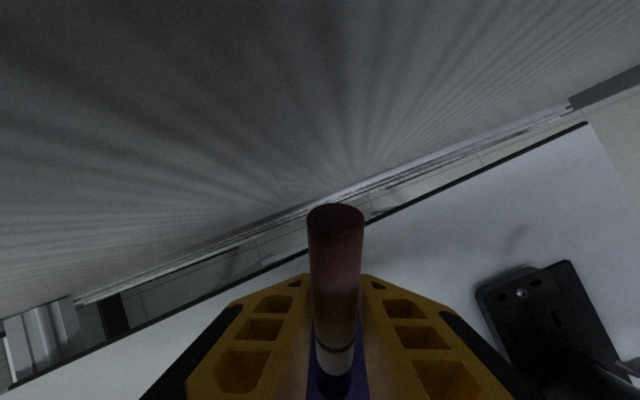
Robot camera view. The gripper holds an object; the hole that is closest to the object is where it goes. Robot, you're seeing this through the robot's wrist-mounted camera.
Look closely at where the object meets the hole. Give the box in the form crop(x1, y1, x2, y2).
crop(190, 200, 390, 400)
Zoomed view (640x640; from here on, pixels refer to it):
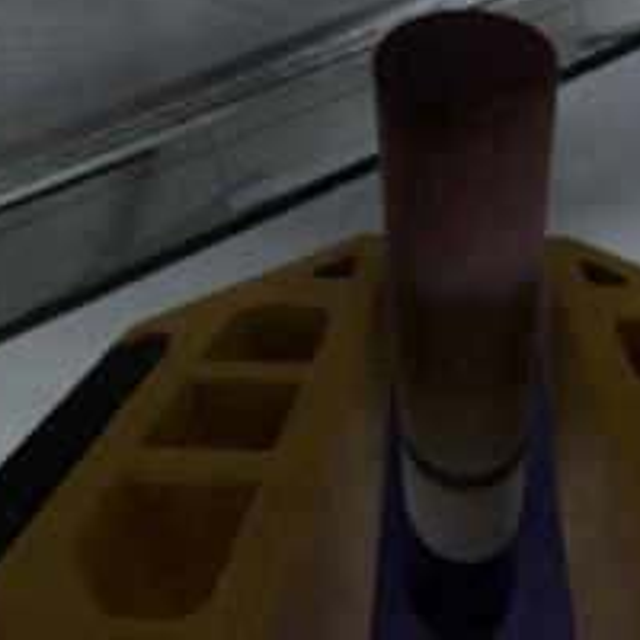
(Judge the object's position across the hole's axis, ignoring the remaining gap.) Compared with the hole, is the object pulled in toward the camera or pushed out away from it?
Pushed out
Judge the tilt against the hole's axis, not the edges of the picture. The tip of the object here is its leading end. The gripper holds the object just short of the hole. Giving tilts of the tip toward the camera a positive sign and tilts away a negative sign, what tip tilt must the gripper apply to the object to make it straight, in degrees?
+2°
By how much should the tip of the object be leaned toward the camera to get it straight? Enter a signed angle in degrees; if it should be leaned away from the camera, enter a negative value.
2°
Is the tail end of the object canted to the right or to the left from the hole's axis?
Left
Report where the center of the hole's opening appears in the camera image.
(458, 566)
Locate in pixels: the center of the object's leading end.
(463, 492)
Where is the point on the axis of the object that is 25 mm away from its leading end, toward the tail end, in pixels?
(463, 405)
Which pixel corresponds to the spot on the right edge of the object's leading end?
(521, 508)
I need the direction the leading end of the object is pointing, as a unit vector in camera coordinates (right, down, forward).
[0.03, 0.89, 0.46]
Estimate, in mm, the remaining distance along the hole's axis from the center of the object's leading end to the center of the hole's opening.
20.5 mm
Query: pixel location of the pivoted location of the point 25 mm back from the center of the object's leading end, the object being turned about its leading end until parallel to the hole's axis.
(477, 402)
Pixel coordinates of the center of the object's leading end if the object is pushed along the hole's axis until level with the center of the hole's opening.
(454, 552)
